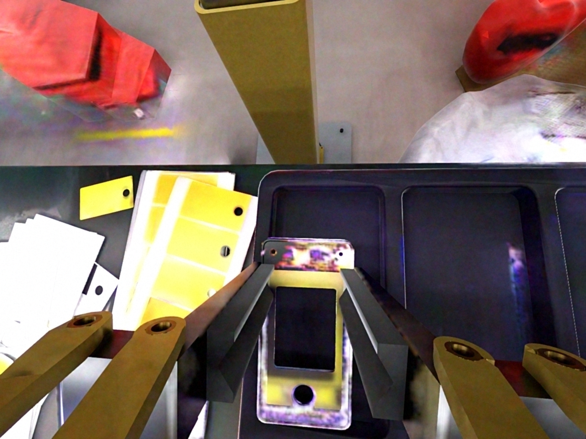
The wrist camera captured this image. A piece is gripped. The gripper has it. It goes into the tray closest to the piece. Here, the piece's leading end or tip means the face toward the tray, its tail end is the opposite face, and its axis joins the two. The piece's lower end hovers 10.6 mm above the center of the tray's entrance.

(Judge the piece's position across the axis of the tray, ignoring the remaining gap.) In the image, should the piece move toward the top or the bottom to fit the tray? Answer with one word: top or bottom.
top

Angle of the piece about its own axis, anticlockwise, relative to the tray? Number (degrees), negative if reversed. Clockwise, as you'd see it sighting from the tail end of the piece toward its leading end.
0.7

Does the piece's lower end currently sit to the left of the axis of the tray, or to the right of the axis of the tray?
Left

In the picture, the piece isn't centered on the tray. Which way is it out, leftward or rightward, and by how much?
Leftward, 11.1 mm

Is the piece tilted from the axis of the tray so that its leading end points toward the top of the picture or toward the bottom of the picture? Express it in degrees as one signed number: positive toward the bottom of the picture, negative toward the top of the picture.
-9.2

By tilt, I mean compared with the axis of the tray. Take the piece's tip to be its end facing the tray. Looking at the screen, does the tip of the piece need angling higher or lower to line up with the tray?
Lower
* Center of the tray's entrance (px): (323, 297)
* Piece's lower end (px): (305, 327)
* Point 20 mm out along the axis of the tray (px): (323, 303)
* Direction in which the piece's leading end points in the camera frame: [0.07, 0.02, 1.00]
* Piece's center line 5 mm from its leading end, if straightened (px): (304, 329)
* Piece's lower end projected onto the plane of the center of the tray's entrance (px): (306, 322)
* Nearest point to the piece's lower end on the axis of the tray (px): (323, 300)
